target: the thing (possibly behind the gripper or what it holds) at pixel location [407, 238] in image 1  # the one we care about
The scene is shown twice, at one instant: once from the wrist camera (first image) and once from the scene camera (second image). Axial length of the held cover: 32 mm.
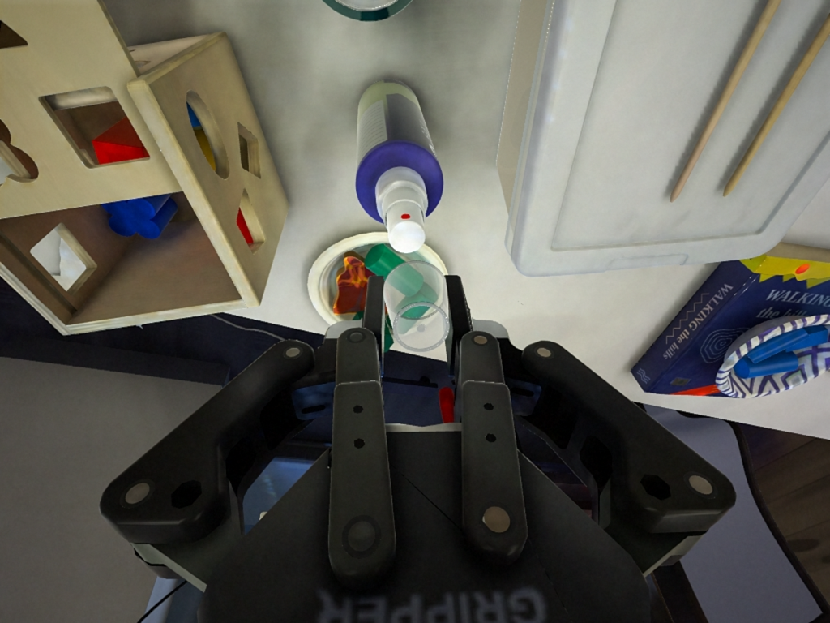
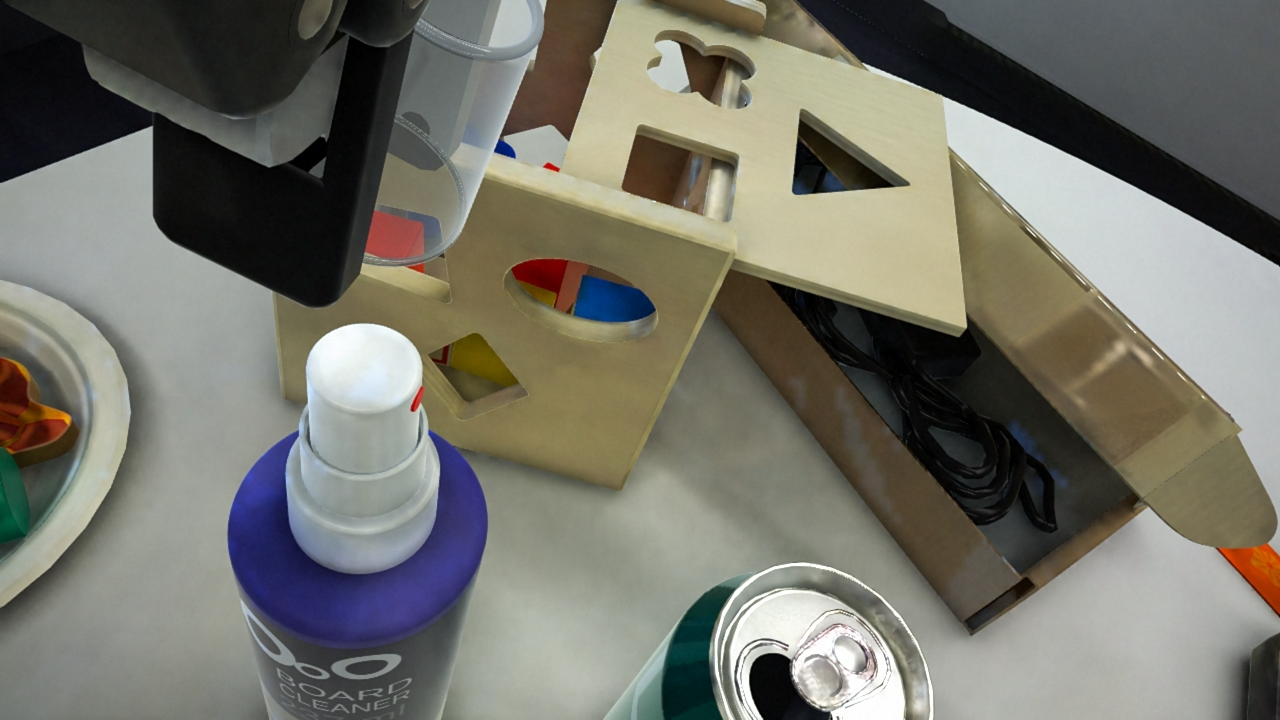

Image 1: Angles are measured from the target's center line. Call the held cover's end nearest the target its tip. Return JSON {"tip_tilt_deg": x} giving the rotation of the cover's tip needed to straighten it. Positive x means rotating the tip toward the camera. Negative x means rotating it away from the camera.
{"tip_tilt_deg": 17}
